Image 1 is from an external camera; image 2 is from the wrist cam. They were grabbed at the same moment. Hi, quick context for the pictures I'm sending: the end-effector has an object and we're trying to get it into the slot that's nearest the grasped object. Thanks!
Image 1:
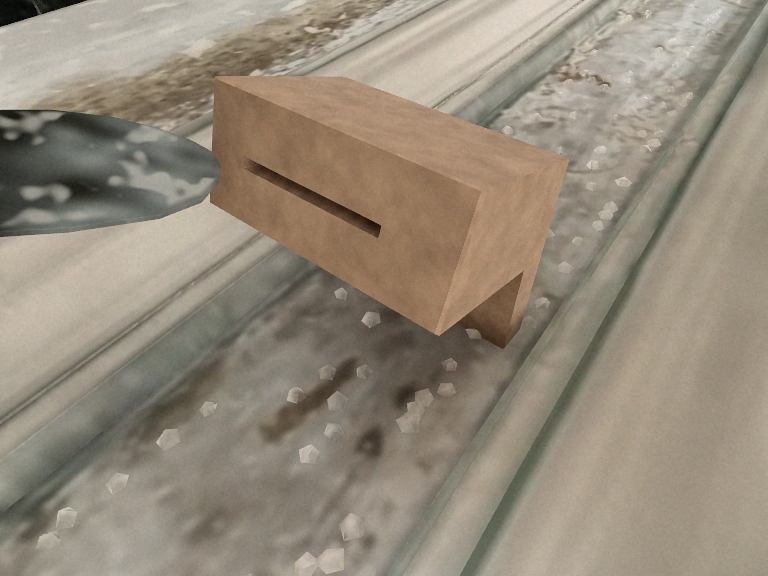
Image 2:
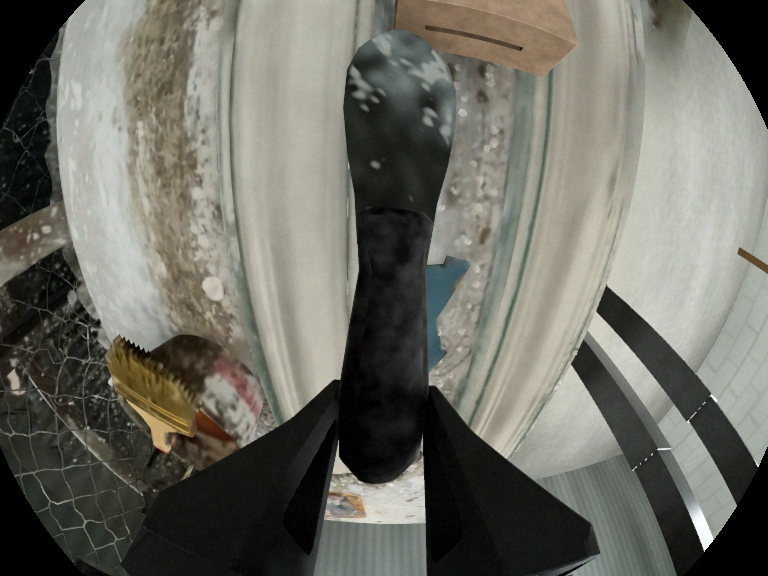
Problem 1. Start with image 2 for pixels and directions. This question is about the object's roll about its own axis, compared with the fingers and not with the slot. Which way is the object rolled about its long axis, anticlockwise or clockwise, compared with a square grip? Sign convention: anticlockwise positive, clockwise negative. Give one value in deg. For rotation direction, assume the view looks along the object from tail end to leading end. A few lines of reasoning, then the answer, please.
Across its leading end, its midline runs from x=395, y=28 to x=416, y=33
Square in the fingers, that would run from x=395, y=30 to x=417, y=31
So it's rolled about 15° clockwise
Answer: -15

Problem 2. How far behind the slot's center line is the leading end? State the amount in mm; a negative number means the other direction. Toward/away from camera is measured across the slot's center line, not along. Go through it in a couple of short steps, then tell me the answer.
Image 2: leading end at x=406, y=30, slot at x=475, y=36
Image 1: leading end at x=212, y=153, slot at x=306, y=194
Let g be the gap along the axis, d the offset away from image 2's camera, and s the offset to the right in image 2
s ≈ -28.9 mm
In image 2 it looks -4.3 mm out along the axis: 0.74 g + 0.67 d + 0.09 s = -4.3
In image 1 it looks -15.4 mm across the axis (down is positive): 0.94 d + 0.33 s = -15.4
Solving: g = 3.4 mm, d = -6.2 mm
Answer: -6.2

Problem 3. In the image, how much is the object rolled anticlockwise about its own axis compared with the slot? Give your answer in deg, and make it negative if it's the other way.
-11

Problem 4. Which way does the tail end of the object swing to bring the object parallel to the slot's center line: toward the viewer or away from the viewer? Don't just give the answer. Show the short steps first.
If it were straight, the object would be seen about 47° from end-on
It's seen about 43° from end-on
Its tail end leans 47 - 43 = 4° toward the viewer, so its leading end points away from the viewer
Answer: away

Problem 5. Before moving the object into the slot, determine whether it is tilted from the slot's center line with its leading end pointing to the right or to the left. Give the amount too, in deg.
0°

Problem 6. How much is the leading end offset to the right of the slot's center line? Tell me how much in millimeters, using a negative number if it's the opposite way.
-28.9

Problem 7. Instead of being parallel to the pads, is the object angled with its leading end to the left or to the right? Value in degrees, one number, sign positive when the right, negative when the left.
1

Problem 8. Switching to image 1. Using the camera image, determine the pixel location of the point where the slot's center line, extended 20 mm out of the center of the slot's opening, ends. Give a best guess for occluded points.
x=238, y=211

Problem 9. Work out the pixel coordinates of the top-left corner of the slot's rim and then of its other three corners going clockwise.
x=243, y=155, x=381, y=225, x=378, y=238, x=242, y=168

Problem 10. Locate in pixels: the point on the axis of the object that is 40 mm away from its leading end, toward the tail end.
x=39, y=164

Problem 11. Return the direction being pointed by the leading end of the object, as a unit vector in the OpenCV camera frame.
[0.57, -0.26, 0.78]

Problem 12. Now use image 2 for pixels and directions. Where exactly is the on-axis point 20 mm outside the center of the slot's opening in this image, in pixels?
x=478, y=70

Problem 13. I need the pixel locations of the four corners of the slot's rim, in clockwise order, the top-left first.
x=425, y=25, x=523, y=47, x=520, y=51, x=424, y=29

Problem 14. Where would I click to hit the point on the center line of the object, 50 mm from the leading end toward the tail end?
x=400, y=127

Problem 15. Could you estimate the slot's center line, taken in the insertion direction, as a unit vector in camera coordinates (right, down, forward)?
[0.06, -0.99, -0.15]

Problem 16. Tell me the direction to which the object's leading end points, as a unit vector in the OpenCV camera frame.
[0.07, -0.99, -0.09]

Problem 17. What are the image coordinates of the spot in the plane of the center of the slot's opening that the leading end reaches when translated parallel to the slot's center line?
x=406, y=25

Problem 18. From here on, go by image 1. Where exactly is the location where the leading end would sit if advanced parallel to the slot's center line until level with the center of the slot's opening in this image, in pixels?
x=223, y=152

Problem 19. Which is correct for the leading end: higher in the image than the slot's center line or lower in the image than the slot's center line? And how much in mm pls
higher, 13.4 mm

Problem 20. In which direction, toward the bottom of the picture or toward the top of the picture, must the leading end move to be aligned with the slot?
down
